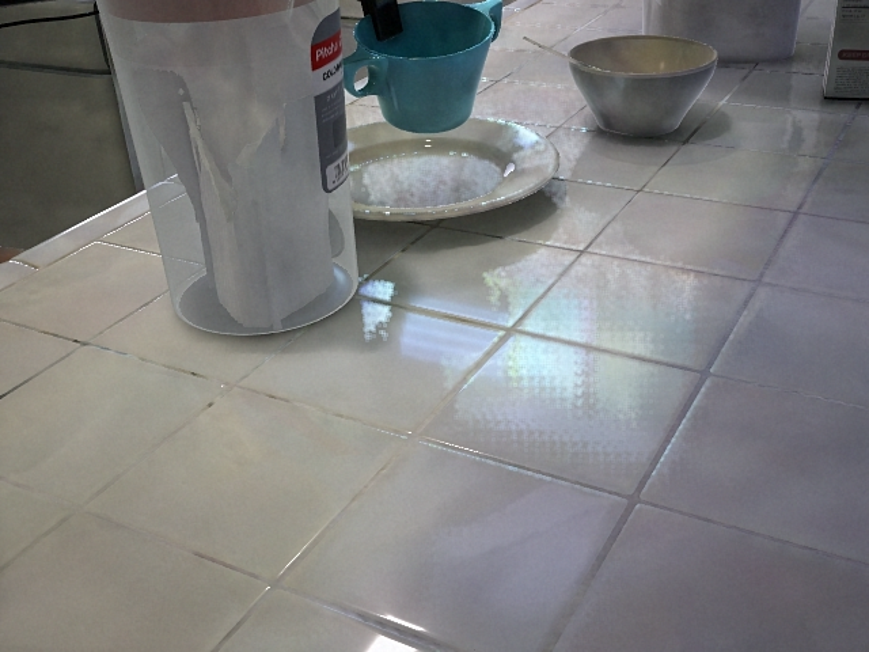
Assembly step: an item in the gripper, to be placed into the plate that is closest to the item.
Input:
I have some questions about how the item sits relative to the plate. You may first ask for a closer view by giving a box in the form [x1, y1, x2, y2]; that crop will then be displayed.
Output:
[170, 0, 620, 450]
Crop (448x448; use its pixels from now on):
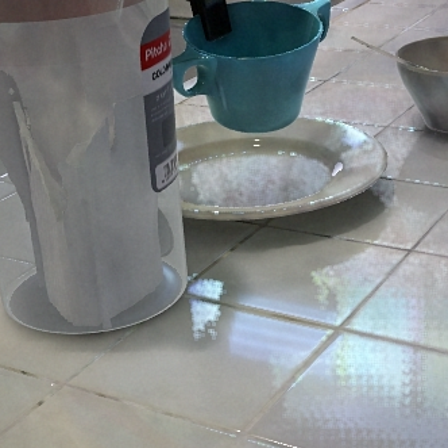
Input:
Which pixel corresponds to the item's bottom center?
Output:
(256, 112)
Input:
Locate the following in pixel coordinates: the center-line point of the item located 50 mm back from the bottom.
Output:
(254, 47)
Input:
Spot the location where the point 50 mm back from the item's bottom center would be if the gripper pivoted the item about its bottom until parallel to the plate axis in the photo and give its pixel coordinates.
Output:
(252, 43)
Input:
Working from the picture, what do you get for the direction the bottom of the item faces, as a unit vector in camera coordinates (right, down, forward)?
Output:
[0.02, 0.78, 0.63]
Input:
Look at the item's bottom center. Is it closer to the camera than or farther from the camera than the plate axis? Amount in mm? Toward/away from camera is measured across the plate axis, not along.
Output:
Hard to tell from this view: probably between 5.0 mm closer and 8.0 mm farther. A closer look or another angle would help.
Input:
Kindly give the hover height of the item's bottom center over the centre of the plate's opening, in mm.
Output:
35.6 mm
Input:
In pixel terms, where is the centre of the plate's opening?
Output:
(248, 158)
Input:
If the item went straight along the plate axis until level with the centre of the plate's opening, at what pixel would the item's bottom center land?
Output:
(259, 158)
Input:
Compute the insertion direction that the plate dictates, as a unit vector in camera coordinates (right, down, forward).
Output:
[0.06, 0.87, 0.49]
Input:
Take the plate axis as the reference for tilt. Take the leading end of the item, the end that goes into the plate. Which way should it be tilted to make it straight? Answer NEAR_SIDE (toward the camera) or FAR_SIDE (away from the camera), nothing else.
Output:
NEAR_SIDE
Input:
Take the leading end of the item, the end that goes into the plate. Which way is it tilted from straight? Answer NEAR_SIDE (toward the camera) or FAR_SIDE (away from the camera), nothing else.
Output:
FAR_SIDE
